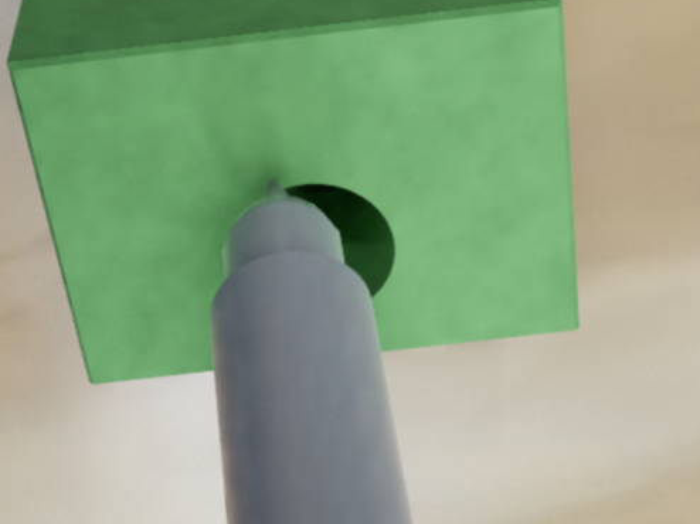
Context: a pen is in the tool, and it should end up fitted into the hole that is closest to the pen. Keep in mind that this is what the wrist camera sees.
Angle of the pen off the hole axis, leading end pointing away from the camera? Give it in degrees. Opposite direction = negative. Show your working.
If it were straight, the pen would be seen about 32° from end-on
It's seen about 37° from end-on
Its tail end leans 37 - 32 = 5° away from the camera, so its leading end points toward the camera
So: -5
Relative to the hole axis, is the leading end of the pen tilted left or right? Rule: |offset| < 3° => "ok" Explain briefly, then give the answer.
Leading end at (273, 184)
30 mm back along its center line: (312, 467)
If it were straight, that would be at (272, 439)
The difference has a component of 39.2 px right
At about 15.84 px/mm, that's 39.2 / 15.84 = 2.5 mm
Its tail end leans asin(2.5 / 30) = 5° that way, so its leading end points left
So: Left
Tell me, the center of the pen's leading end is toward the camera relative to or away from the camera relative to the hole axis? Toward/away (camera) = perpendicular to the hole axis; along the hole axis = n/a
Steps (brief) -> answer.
Leading end at (273, 184), hole at (314, 252)
Gap along the axis ≈ 0.2 mm
Pushed straight in, it lands at (273, 183)
Its miss has a component of 69.6 px toward the camera
Scale that way ≈ 10.87 px/mm
Offset = 69.6 / 10.87 = 6.4 mm
So: Toward
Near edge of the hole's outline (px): (313, 183)
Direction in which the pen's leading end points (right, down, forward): [-0.13, -0.66, 0.74]
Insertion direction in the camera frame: [-0.05, -0.59, 0.80]
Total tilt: 7°
